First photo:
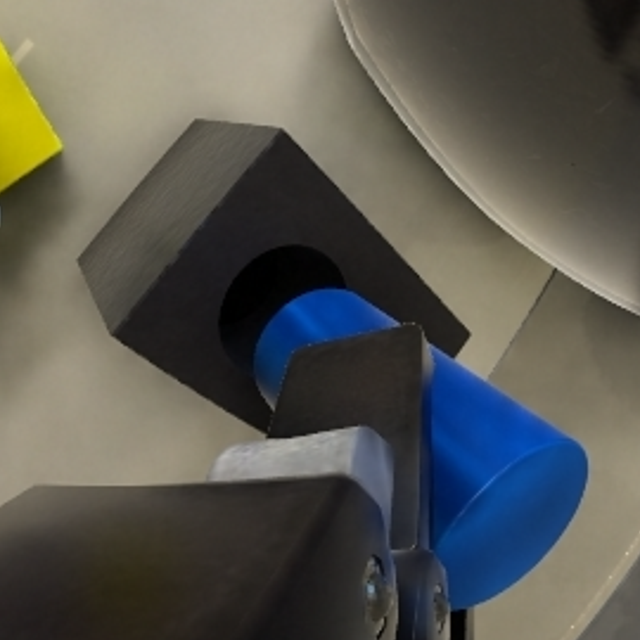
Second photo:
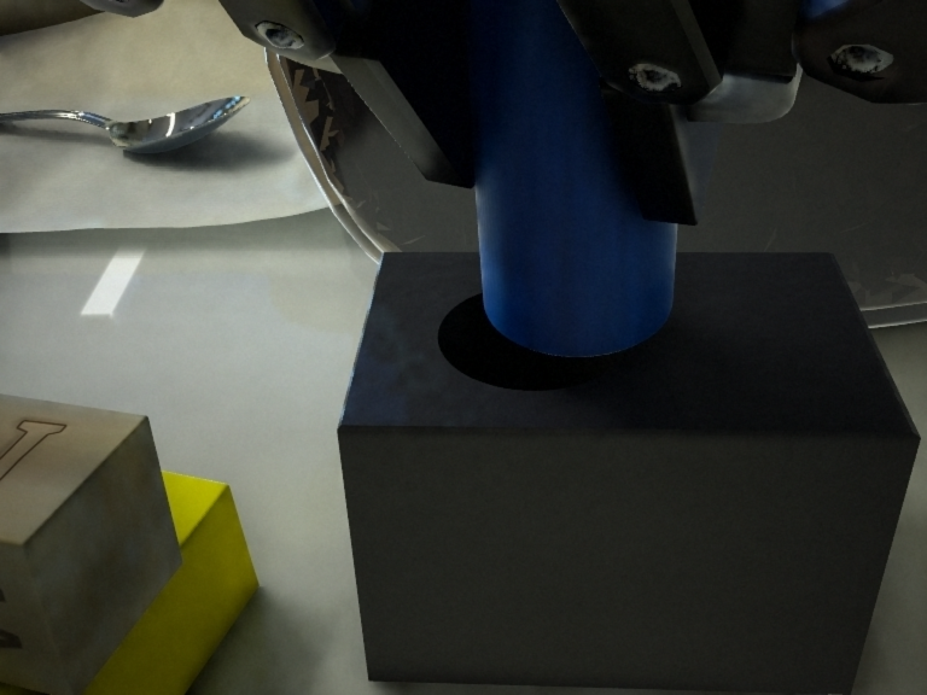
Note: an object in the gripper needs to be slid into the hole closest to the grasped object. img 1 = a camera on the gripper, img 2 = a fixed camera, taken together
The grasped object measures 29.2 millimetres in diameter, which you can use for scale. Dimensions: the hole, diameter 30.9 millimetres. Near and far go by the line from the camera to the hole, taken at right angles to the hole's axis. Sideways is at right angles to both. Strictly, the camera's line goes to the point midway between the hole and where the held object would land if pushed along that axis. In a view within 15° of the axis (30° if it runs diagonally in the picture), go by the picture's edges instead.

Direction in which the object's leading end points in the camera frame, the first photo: [-0.42, -0.22, 0.88]
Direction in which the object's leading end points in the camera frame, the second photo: [0.07, 0.78, 0.62]
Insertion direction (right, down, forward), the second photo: [0.03, 0.83, 0.56]
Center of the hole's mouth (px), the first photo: (286, 315)
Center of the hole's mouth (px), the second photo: (532, 333)
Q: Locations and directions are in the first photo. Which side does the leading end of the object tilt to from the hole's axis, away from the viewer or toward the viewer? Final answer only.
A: Away
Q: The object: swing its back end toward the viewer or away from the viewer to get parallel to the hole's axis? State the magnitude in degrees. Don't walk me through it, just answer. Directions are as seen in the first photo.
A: Away, 2°
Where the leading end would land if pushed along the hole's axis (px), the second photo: (575, 341)
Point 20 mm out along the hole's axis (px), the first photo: (336, 351)
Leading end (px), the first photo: (318, 353)
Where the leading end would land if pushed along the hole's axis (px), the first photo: (300, 339)
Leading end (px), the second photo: (577, 300)
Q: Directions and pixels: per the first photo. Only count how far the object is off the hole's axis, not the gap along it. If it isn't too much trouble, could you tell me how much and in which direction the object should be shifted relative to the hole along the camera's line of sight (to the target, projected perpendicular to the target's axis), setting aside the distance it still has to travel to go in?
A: 6.8 mm toward the camera
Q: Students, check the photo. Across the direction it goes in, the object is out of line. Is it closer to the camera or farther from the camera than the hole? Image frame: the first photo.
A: Farther
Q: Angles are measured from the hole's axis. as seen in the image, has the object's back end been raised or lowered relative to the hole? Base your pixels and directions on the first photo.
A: it's been lowered.
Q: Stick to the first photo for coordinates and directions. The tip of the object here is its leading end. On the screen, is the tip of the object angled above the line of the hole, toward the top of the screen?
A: Yes
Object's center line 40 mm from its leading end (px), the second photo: (576, 53)
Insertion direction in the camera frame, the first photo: [-0.49, -0.18, 0.85]
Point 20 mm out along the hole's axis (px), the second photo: (533, 223)
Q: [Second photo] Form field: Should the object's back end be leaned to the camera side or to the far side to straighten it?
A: The back end should be leaned 4° to the far side.
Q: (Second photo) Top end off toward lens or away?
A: toward
